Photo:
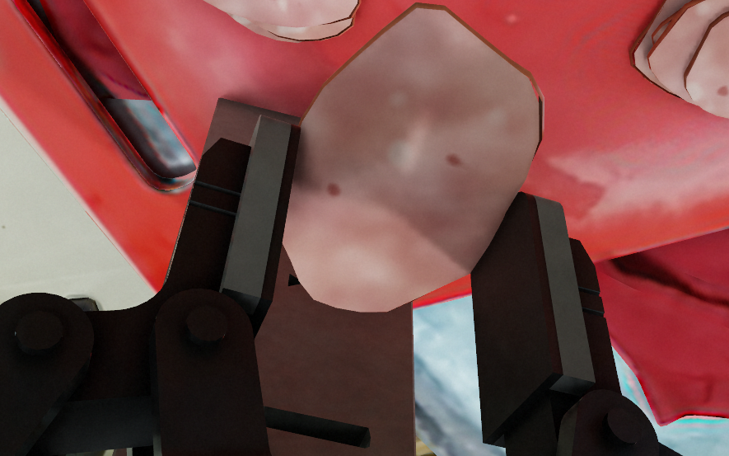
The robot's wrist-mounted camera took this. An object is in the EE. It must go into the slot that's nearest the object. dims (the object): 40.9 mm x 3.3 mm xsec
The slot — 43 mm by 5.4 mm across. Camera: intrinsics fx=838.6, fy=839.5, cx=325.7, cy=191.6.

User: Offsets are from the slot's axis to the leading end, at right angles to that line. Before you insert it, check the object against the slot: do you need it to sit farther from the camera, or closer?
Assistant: Closer
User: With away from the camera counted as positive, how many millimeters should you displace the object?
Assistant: -3.2 mm
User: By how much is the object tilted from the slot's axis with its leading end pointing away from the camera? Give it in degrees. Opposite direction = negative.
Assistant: -1
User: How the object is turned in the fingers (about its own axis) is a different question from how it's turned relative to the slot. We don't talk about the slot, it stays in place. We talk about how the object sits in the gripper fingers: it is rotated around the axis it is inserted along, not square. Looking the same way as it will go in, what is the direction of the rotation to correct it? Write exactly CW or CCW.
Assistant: CW
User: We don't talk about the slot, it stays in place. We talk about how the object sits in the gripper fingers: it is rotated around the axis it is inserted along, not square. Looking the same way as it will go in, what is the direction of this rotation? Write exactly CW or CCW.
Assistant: CCW
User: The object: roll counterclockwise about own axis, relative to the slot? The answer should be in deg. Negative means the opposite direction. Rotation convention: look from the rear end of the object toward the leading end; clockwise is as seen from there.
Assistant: 3
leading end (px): (348, 307)
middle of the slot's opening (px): (275, 419)
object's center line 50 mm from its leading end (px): (434, 94)
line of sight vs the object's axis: 46°
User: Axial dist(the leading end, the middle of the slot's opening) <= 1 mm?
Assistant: no
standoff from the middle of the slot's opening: 37.0 mm
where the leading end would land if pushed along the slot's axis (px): (304, 417)
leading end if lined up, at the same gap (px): (316, 308)
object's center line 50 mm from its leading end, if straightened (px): (433, 97)
